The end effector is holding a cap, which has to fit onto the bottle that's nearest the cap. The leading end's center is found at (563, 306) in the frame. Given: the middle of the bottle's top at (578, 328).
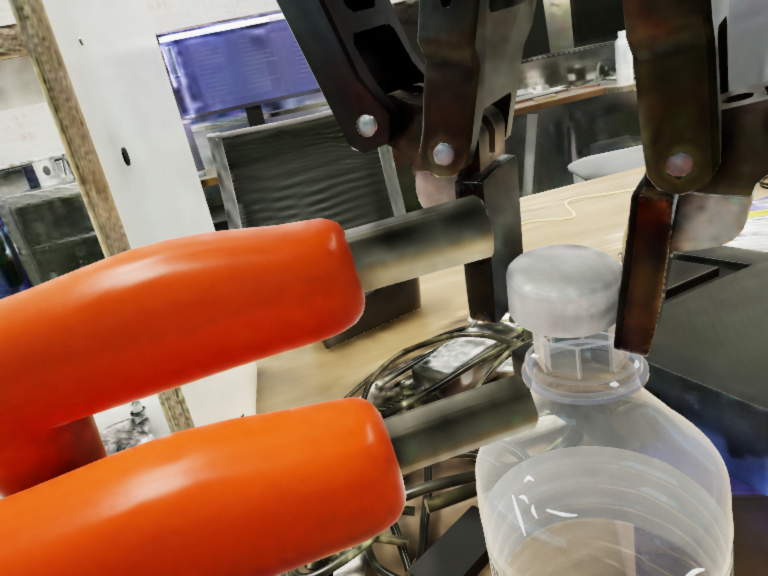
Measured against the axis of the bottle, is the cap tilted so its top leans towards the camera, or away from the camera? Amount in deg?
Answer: 7° towards
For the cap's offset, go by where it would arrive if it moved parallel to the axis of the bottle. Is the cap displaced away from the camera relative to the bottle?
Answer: Yes
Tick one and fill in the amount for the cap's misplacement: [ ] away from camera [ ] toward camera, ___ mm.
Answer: Away from camera, 2.7 mm
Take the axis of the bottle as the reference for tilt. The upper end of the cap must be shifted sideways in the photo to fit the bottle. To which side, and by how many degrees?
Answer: Left, 5°
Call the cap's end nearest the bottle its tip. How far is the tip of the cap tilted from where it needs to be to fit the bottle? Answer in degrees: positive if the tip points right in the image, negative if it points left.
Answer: -5°
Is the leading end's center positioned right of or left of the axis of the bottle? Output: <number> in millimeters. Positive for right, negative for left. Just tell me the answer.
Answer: -3.0
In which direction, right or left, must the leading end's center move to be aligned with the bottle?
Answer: Right
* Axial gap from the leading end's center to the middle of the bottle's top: 4.8 mm
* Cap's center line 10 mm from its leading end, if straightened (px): (560, 268)
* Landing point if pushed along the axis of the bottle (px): (565, 324)
